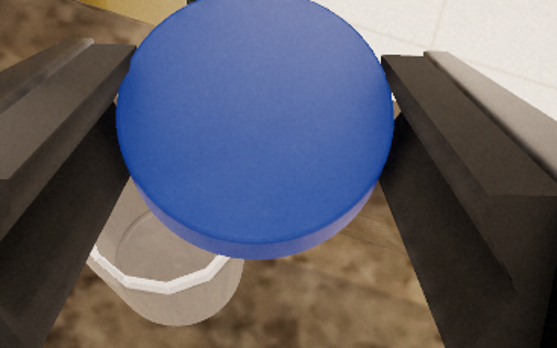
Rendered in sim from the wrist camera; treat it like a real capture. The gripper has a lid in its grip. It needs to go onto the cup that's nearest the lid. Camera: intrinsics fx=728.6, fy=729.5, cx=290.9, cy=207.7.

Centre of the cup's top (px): [162, 206]
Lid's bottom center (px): [256, 133]
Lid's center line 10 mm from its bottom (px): [256, 108]
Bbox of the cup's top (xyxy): [79, 131, 244, 286]
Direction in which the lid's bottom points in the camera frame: [-0.05, 0.30, 0.95]
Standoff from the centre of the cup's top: 49.0 mm
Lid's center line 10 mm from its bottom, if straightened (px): [257, 107]
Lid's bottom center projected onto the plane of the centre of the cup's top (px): [251, 219]
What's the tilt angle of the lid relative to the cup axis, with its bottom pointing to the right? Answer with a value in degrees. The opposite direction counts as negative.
1
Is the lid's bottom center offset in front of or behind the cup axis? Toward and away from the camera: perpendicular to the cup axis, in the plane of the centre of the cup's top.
In front
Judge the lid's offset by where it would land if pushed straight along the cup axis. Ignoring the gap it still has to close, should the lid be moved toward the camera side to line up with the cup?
No
